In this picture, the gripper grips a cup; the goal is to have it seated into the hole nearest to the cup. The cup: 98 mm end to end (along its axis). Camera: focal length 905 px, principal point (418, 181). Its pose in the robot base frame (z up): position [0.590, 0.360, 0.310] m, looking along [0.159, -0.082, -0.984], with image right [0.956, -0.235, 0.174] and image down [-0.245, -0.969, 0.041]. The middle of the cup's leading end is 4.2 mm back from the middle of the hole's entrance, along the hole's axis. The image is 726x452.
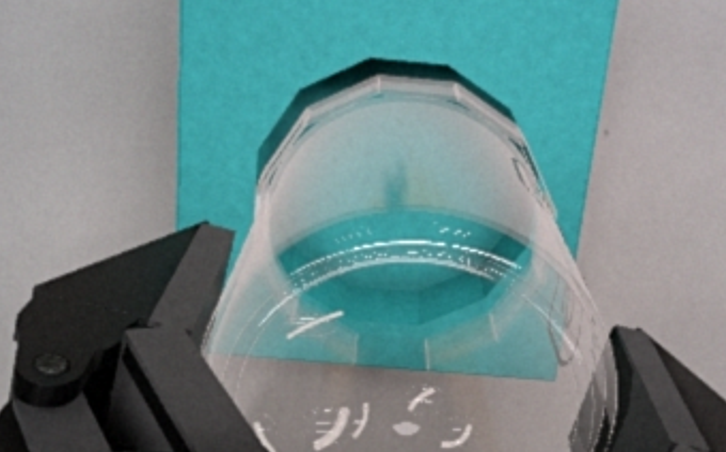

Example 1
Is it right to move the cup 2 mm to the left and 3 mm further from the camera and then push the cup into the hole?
No. That move goes the wrong way. Shift the cup 2 mm to the left and 3 mm nearer to the camera. Then guide it straight in.

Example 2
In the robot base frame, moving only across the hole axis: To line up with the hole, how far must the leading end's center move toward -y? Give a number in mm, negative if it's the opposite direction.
-4

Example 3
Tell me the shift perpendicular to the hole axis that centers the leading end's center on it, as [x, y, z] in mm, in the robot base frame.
[-1.3, 3.6, 0.6]

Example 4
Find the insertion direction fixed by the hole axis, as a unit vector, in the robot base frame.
[0.21, 0.23, -0.95]
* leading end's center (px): (403, 215)
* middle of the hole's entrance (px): (395, 198)
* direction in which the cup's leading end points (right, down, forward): [-0.02, -0.31, 0.95]
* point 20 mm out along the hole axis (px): (395, 224)
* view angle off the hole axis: 19°
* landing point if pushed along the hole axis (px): (403, 209)
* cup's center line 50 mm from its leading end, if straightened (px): (403, 296)
